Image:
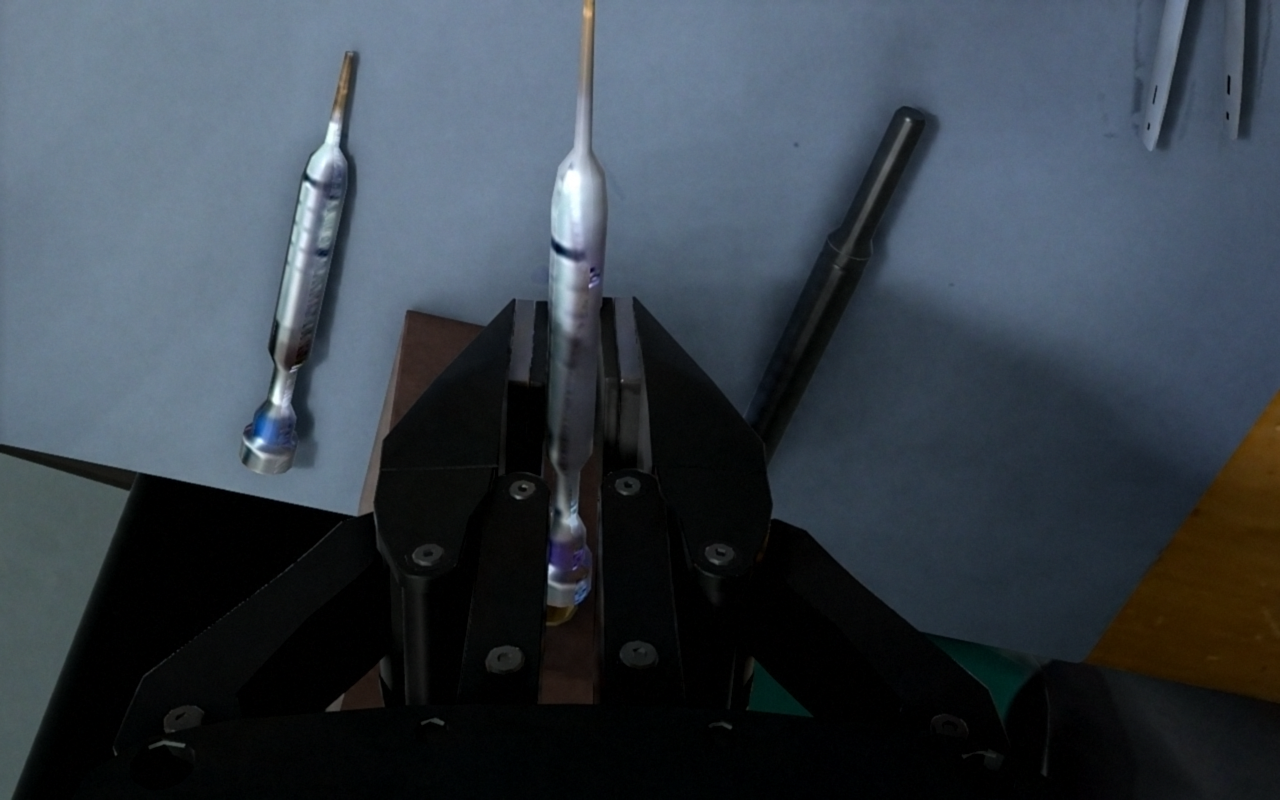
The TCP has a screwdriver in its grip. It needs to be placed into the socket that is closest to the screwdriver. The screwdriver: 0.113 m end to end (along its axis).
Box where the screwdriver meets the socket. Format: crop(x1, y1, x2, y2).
crop(410, 390, 700, 680)
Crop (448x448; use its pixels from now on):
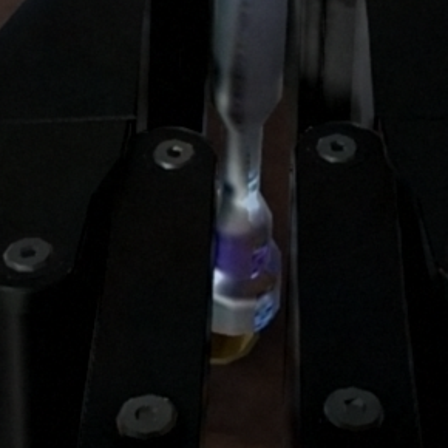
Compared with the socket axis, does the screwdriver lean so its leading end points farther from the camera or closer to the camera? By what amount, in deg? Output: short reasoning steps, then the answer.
If it were straight, the screwdriver would be seen about 46° from end-on
It's seen about 38° from end-on
Its rear end leans 46 - 38 = 8° closer to the camera, so its leading end points farther from the camera
Answer: 8° farther
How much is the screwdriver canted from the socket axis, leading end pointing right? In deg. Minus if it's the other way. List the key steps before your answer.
Leading end at (233, 298)
30 mm back along its center line: (241, 117)
If it were straight, that would be at (307, 105)
The difference has a component of 58.0 px left
At about 9.56 px/mm, that's 58.0 / 9.56 = 6.1 mm
Its rear end leans asin(6.1 / 30) = 12° that way, so its leading end points right
Answer: +12
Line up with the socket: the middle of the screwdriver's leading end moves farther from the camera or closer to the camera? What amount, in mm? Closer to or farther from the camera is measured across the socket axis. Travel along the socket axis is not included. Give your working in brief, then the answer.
Leading end at (233, 298), socket at (199, 316)
Gap along the axis ≈ 3.7 mm
Pushed straight in, it lands at (225, 320)
Its miss has a component of 5.2 px farther from the camera
Scale that way ≈ 6.23 px/mm
Offset = 5.2 / 6.23 = 0.8 mm
Answer: 0.8 mm closer
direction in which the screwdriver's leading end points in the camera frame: [-0.07, 0.72, 0.69]
